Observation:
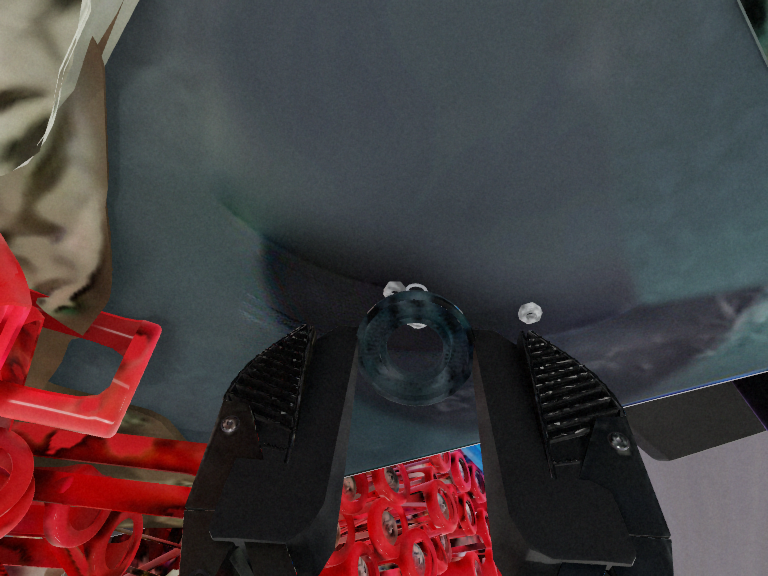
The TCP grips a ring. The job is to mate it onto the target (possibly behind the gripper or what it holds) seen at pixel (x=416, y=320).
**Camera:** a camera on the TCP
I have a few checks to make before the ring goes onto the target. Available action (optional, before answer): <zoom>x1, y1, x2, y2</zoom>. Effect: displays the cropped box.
<zoom>330, 240, 520, 430</zoom>
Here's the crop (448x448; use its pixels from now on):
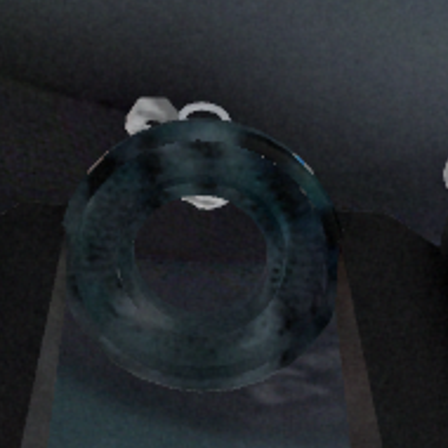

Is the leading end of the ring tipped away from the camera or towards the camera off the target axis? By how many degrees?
26° away

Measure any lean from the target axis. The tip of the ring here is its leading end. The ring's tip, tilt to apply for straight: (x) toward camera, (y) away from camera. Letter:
x

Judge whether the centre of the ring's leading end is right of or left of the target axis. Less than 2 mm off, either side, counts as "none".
none

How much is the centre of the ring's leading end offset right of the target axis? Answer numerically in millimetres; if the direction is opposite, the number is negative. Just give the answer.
-0.4
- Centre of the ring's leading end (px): (200, 250)
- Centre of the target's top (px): (203, 190)
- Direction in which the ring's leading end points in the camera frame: [0.09, -0.23, 0.97]
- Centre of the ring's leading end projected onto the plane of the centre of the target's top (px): (200, 189)
